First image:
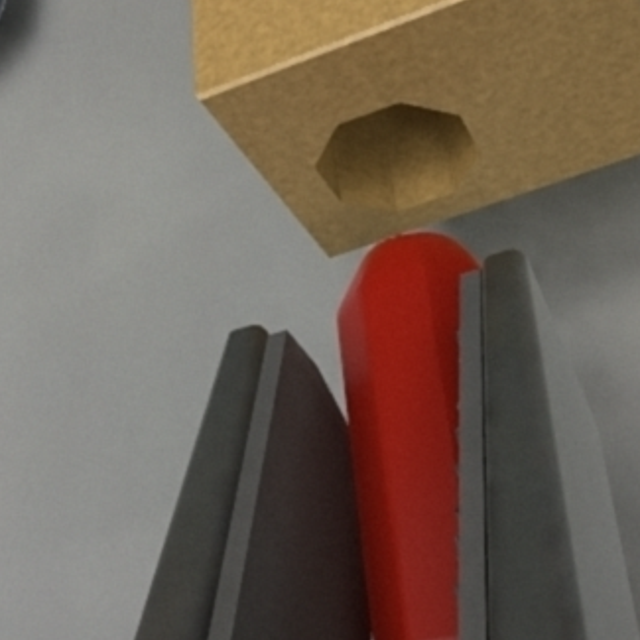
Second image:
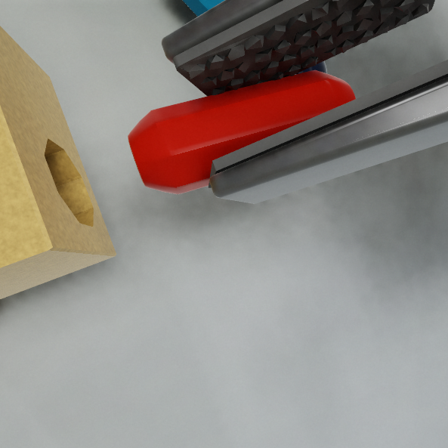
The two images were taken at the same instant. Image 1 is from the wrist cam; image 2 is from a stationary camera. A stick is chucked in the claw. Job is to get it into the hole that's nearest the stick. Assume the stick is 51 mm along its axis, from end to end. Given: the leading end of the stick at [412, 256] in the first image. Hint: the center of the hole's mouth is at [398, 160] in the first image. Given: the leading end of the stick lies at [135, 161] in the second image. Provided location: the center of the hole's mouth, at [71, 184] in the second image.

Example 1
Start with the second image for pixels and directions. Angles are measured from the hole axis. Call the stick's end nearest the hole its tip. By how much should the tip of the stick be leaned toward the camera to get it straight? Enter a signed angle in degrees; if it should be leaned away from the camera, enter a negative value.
-5°

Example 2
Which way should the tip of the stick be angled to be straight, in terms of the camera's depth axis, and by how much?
Away from the camera, 5°

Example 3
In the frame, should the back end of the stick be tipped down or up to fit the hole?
up

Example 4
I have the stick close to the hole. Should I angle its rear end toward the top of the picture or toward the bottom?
Top
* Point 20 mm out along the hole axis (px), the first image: [420, 300]
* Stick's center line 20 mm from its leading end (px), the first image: [437, 423]
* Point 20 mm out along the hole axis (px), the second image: [162, 152]
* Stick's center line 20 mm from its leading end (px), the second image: [225, 137]
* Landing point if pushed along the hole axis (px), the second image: [71, 184]
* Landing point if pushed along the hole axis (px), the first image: [397, 160]
